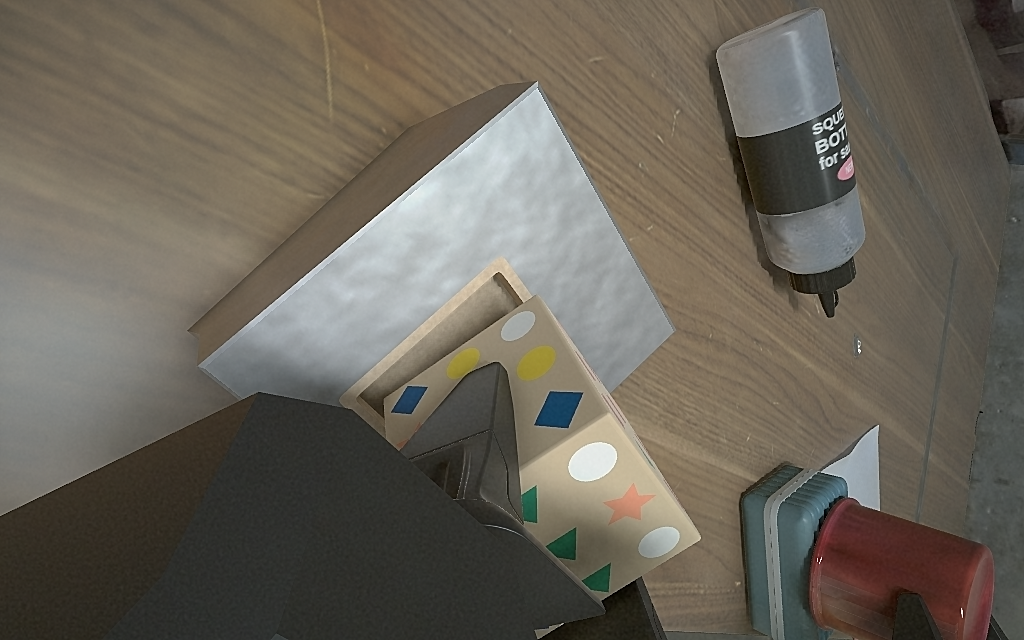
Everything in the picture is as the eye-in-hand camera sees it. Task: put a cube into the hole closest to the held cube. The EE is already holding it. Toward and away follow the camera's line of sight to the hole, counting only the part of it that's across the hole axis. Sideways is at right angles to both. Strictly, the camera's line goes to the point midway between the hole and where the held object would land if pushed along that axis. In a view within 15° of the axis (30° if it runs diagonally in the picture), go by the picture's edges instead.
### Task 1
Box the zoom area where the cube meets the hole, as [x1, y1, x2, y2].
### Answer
[240, 200, 680, 640]
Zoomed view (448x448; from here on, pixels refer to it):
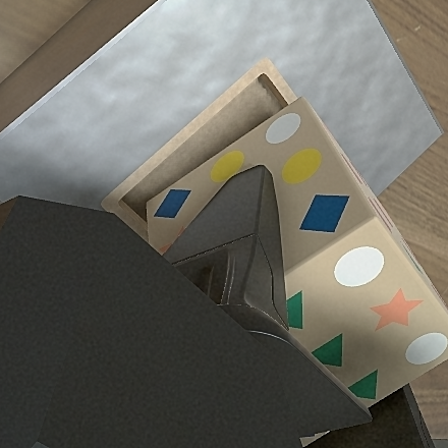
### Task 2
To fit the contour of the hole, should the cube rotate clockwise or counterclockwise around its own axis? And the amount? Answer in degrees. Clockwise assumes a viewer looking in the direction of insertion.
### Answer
0 deg
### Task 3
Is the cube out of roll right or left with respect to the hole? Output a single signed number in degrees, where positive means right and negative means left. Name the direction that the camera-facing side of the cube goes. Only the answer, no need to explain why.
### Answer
0
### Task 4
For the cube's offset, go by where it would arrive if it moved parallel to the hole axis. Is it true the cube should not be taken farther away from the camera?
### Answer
Yes
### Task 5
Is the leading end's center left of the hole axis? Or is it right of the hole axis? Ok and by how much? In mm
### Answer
Right, 3.9 mm
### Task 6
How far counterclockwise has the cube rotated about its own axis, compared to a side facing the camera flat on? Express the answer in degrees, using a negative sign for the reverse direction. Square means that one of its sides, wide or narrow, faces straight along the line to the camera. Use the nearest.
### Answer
16
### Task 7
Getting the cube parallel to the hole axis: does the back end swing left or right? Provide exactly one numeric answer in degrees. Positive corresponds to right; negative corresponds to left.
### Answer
15
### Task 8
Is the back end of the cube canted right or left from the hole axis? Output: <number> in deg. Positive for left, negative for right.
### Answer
15
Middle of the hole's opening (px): [245, 195]
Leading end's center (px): [272, 206]
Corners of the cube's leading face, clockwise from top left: [144, 201], [302, 93], [385, 210], [248, 299]
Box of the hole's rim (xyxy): [115, 71, 351, 306]
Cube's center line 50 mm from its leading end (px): [319, 330]
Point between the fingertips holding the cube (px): [301, 237]
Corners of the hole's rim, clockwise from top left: [115, 202], [264, 71], [351, 190], [229, 306]
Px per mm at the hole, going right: 3.1
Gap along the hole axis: 8.0 mm
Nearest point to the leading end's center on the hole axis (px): [255, 206]
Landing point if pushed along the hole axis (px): [262, 195]
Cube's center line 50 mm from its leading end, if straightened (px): [361, 294]
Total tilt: 15 deg
